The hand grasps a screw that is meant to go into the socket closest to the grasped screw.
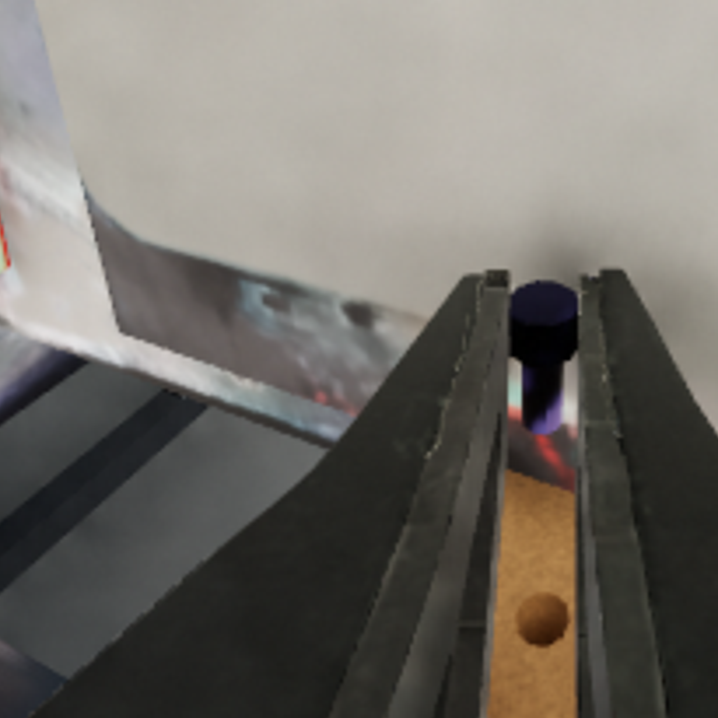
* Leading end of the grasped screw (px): (542, 422)
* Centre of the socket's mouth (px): (542, 618)
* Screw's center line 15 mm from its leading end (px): (542, 315)
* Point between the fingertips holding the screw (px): (544, 315)
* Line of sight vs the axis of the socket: 35 deg
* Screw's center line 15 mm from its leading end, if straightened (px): (542, 319)
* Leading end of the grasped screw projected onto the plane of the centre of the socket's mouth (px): (543, 590)
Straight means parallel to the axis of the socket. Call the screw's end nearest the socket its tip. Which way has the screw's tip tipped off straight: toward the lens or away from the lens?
Toward the lens, by 3°.
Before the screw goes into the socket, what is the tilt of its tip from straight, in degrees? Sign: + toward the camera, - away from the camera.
+3°
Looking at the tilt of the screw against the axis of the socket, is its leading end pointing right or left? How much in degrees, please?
0 deg
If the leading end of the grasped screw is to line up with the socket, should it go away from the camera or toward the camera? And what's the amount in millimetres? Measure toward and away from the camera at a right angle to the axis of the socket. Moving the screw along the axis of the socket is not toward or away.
Toward, 3.7 mm
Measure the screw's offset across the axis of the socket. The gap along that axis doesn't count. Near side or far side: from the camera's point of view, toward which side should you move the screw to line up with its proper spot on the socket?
Near side
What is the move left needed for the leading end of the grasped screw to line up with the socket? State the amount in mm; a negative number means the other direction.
0.1
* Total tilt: 3 deg
